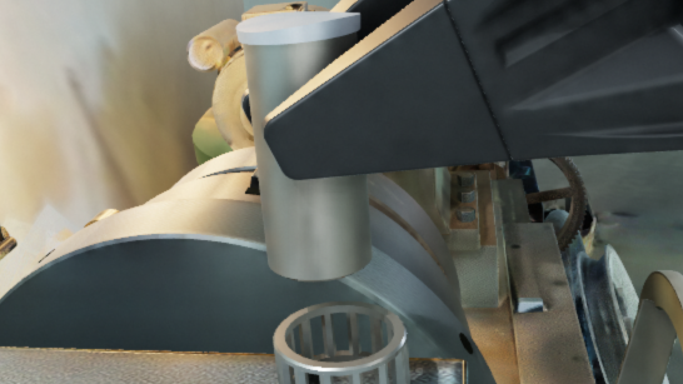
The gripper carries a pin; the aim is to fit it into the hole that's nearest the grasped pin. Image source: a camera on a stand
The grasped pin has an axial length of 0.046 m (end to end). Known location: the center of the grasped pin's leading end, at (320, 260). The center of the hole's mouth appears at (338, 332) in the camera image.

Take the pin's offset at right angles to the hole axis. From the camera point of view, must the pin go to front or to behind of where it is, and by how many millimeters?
To front, 7.4 mm

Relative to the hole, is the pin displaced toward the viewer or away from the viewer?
Away from the viewer

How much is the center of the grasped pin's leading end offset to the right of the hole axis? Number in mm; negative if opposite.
-2.2

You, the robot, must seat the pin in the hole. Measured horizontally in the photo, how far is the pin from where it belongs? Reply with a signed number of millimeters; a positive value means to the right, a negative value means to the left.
-2.2 mm

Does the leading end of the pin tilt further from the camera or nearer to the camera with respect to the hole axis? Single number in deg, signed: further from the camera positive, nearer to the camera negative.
-1.4

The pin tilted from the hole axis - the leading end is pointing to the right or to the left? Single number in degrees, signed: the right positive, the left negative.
-0.3

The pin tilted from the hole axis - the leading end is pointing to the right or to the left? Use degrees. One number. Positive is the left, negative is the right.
0.3

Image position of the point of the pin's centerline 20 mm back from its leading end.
(310, 160)

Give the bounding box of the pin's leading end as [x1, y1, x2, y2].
[268, 240, 372, 283]

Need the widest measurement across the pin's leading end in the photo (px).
104 px

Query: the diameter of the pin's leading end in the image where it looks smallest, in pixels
42 px

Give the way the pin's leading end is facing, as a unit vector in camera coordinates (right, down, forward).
[0.11, 0.94, 0.31]

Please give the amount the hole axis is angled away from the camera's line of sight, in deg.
59.6°

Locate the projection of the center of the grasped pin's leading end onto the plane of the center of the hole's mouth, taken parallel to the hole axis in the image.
(325, 313)

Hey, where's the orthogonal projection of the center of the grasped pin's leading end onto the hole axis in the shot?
(333, 276)
